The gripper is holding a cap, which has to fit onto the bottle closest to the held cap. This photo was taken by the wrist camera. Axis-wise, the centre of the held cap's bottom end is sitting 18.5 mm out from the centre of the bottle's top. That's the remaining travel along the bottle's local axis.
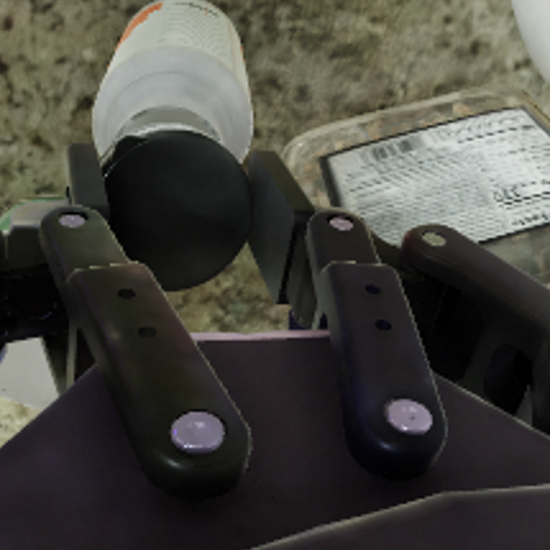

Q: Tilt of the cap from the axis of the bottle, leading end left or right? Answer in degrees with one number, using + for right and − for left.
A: -9.9
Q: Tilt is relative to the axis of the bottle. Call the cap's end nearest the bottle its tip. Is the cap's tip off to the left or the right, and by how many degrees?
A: The left, 9.9°
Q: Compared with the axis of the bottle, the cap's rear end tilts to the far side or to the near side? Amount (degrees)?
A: near side, 15.9°
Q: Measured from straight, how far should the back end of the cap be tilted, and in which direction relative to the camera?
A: 15.9°, away from the camera
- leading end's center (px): (164, 200)
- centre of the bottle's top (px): (167, 159)
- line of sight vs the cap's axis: 16.3°
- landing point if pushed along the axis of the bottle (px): (168, 168)
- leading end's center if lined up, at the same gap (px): (163, 190)
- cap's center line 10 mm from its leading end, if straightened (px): (162, 220)
